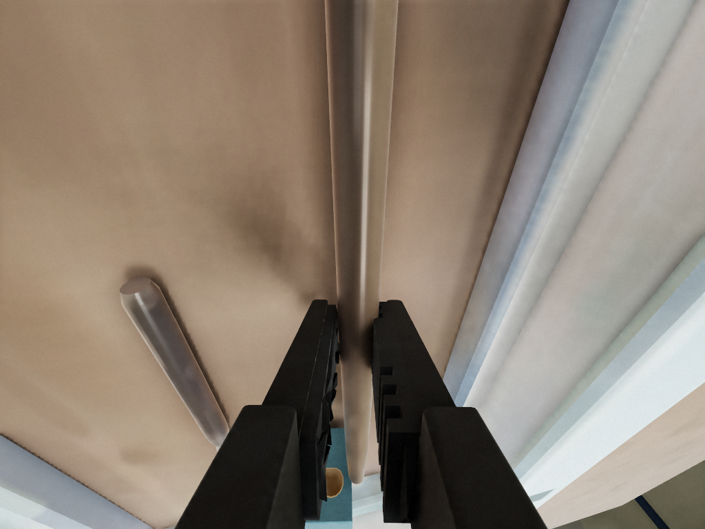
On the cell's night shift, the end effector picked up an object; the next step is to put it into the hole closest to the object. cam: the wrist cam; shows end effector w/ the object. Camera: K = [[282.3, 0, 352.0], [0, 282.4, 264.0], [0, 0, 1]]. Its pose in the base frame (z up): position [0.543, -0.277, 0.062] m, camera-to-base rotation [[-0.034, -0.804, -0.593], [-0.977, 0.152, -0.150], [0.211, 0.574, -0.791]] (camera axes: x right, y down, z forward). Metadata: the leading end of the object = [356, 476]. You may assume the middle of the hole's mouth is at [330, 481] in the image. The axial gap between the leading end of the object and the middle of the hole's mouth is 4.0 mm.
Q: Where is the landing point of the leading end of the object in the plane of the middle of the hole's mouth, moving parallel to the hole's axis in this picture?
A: [356, 480]
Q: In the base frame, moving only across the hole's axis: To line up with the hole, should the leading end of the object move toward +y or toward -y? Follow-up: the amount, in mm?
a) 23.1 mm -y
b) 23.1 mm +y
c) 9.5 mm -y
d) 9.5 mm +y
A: d
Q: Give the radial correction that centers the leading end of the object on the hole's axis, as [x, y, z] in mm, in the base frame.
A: [0.3, 9.5, -1.7]
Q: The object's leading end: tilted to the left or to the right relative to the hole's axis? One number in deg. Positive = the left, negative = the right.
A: 0
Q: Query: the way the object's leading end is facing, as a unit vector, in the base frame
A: [-1.00, 0.05, 0.08]
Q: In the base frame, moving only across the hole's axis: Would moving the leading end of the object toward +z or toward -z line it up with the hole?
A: -z
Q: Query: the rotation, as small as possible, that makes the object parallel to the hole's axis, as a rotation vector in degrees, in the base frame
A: [0, -4, 1]
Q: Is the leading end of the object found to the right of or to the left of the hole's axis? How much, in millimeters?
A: Right, 9.7 mm
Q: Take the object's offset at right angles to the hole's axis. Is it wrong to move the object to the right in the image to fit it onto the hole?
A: Yes
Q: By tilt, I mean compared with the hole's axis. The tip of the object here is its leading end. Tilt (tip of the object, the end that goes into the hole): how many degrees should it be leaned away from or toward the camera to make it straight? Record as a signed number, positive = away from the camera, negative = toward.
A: 5°
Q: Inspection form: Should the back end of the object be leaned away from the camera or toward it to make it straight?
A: The back end should be leaned 5° toward the camera.
